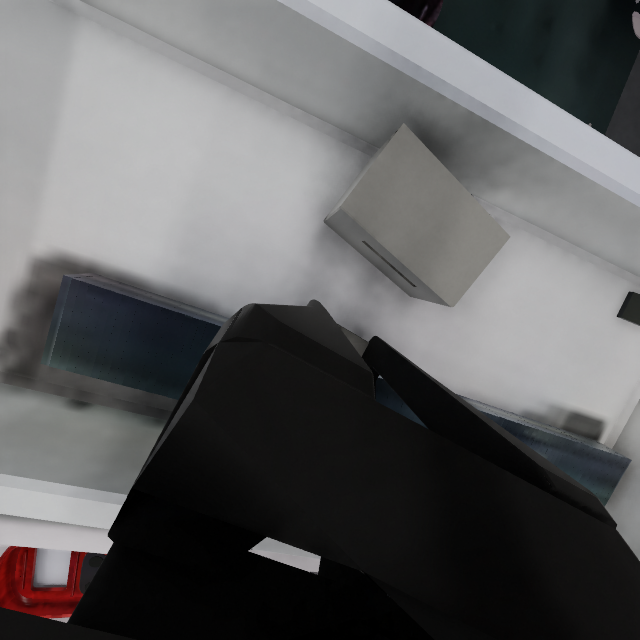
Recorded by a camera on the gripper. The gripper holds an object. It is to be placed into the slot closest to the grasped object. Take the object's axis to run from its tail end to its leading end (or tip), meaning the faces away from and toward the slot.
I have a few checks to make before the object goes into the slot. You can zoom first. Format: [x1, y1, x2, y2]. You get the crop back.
[270, 200, 450, 380]
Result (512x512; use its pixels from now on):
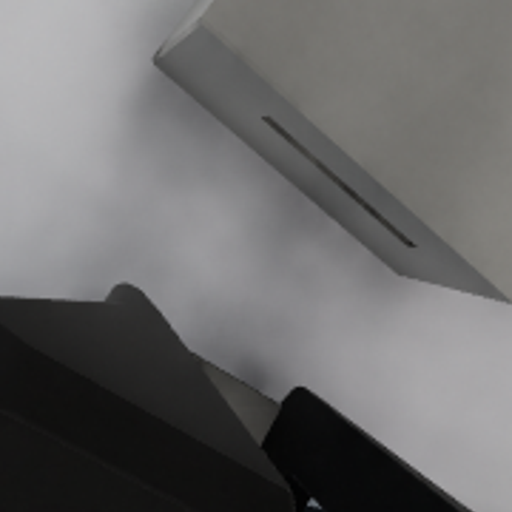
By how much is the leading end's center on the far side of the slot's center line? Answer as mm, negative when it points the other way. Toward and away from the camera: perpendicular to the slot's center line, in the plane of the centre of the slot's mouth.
2.5
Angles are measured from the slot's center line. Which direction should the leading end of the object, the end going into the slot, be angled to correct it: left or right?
right
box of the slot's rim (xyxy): [260, 115, 418, 247]
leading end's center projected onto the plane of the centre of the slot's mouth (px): (336, 185)
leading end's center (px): (201, 358)
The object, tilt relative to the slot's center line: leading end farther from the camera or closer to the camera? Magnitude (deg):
7° farther
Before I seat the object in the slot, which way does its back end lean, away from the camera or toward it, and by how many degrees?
Toward the camera, by 7 degrees.
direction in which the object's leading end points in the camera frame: [0.50, -0.86, 0.07]
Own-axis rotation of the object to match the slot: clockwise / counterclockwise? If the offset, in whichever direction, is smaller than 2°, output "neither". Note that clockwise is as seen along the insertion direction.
clockwise
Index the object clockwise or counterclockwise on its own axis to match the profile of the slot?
clockwise
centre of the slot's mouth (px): (340, 183)
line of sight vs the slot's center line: 77°
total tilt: 11°
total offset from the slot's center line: 2.5 mm
